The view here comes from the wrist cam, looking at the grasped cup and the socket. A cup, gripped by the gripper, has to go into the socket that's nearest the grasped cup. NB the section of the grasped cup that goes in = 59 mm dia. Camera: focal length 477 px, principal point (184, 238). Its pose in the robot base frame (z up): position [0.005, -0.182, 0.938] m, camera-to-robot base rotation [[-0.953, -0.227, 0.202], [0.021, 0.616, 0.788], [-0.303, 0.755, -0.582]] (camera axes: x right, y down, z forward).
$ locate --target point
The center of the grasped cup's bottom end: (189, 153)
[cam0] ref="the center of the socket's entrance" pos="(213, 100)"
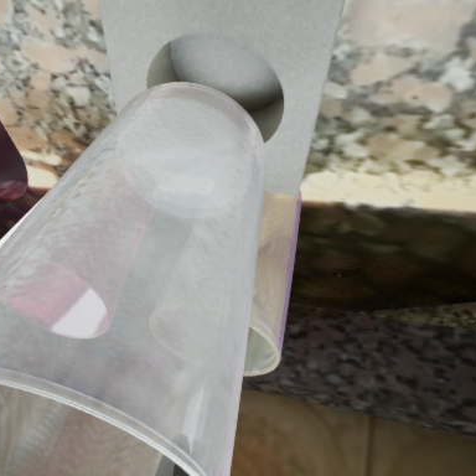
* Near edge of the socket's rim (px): (240, 40)
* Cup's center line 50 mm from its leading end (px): (148, 247)
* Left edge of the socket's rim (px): (148, 69)
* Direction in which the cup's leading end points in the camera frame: [0.24, -0.66, 0.71]
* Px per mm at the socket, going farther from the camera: 1.9
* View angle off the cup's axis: 35°
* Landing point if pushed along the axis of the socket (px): (223, 80)
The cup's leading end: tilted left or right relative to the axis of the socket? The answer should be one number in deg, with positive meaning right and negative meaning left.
0
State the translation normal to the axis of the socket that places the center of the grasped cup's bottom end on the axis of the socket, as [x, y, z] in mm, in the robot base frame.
[4.0, 10.6, 0.0]
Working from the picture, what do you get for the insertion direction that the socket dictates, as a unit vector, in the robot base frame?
[0.00, 0.00, -1.00]
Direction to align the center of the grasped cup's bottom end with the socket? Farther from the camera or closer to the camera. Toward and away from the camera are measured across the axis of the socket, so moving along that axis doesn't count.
Farther
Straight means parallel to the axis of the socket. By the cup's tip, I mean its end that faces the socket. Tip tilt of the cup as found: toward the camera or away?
As found, the tip is tilted 10° away from the camera.
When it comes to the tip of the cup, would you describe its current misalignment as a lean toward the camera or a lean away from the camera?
Away
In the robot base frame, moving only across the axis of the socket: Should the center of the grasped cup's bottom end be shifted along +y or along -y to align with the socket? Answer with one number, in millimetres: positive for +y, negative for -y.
11
